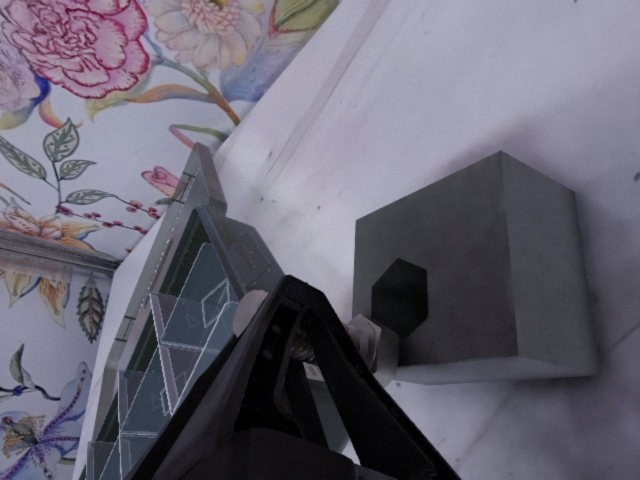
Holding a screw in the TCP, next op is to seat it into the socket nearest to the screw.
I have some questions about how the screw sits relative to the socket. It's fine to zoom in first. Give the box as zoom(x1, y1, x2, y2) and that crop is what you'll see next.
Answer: zoom(170, 150, 500, 480)
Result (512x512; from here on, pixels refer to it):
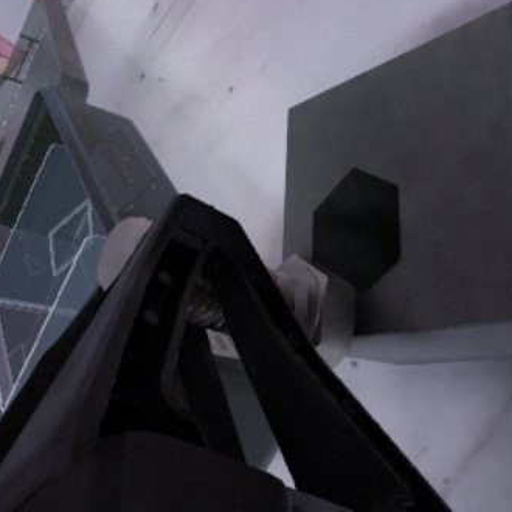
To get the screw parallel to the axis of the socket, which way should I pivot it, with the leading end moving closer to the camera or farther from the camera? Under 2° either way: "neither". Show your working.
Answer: If it were straight, the screw would be seen about 50° from end-on
It's seen about 50° from end-on
Its rear end leans 50 - 50 = 0°
So: neither
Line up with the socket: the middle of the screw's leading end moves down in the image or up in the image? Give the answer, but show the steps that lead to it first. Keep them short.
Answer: Leading end at (317, 325), socket at (353, 234)
Gap along the axis ≈ 2.6 mm
Pushed straight in, it lands at (326, 327)
Its miss has a component of 97.1 px down in the image
Scale that way ≈ 4.68 px/mm
Offset = 97.1 / 4.68 = 20.7 mm
So: Up
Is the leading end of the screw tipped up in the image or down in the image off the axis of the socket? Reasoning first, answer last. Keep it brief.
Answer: Leading end at (317, 325)
50 mm back along its center line: (116, 253)
If it were straight, that would be at (106, 288)
The difference has a component of 36.3 px up in the image
At about 5.62 px/mm, that's 36.3 / 5.62 = 6.5 mm
Its rear end leans asin(6.5 / 50) = 7° that way, so its leading end points down in the image
So: Down
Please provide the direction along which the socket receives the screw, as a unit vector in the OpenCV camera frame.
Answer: [0.82, 0.26, 0.52]
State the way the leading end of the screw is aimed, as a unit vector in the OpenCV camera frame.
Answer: [0.78, 0.38, 0.49]
